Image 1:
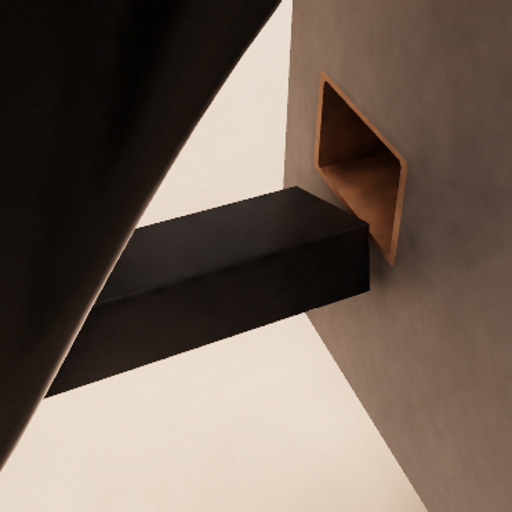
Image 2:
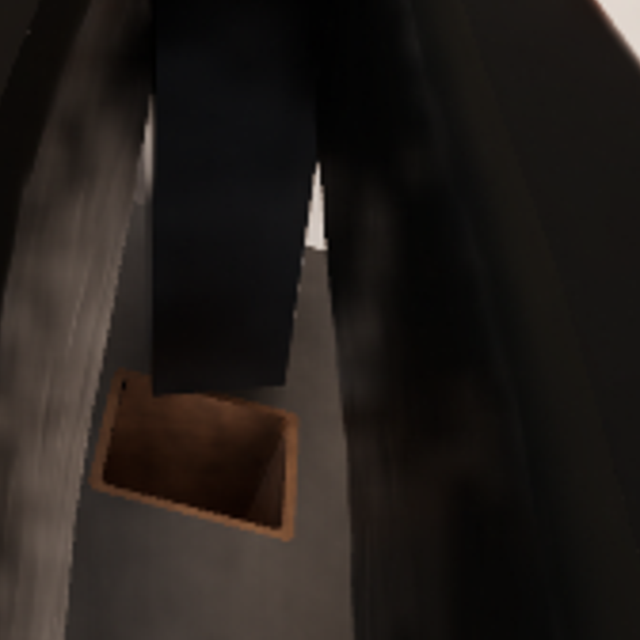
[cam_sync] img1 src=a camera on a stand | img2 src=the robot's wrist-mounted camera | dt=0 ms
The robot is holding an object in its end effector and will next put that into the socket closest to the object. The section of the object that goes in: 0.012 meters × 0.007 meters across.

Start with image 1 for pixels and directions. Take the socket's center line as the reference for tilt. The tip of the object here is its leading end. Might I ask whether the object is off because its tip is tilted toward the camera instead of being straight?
No
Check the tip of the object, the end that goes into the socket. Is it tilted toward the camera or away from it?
Away from it
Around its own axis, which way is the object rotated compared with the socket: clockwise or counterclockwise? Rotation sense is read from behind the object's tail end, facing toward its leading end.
Counterclockwise
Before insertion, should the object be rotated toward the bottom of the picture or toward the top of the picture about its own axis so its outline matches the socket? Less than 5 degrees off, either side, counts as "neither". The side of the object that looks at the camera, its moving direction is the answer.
Down
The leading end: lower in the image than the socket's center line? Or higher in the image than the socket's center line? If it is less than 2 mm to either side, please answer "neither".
Lower
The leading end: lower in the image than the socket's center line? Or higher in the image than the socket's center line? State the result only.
Lower
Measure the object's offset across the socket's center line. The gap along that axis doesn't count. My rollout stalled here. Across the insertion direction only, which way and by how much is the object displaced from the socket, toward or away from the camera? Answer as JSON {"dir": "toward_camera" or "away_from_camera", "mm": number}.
{"dir": "away_from_camera", "mm": 5}
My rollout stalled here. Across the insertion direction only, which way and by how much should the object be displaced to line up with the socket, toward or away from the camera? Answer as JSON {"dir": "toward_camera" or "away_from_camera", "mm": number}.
{"dir": "toward_camera", "mm": 5}
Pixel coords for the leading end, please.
[332, 235]
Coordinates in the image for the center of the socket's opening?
[355, 164]
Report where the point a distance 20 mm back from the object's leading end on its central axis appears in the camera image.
[145, 291]
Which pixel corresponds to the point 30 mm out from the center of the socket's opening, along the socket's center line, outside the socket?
[33, 230]
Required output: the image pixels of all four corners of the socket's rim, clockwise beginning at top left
[324, 78], [401, 162], [389, 257], [317, 165]
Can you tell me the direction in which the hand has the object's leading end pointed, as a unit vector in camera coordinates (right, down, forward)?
[0.89, -0.21, 0.42]
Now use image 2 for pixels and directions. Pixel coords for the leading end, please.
[213, 357]
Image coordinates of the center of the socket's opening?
[198, 448]
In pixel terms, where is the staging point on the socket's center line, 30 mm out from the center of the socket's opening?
[287, 207]
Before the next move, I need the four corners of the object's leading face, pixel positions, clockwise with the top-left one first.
[145, 328], [271, 318], [286, 387], [151, 398]
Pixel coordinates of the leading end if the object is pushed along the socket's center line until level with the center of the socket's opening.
[210, 368]
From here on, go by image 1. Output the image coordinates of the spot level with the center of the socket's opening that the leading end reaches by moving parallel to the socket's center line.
[348, 232]
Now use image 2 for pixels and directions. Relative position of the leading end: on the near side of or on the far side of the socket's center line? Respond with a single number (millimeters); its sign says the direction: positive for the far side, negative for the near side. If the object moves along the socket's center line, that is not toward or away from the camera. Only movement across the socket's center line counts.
8
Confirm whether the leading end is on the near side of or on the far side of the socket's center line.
Far side
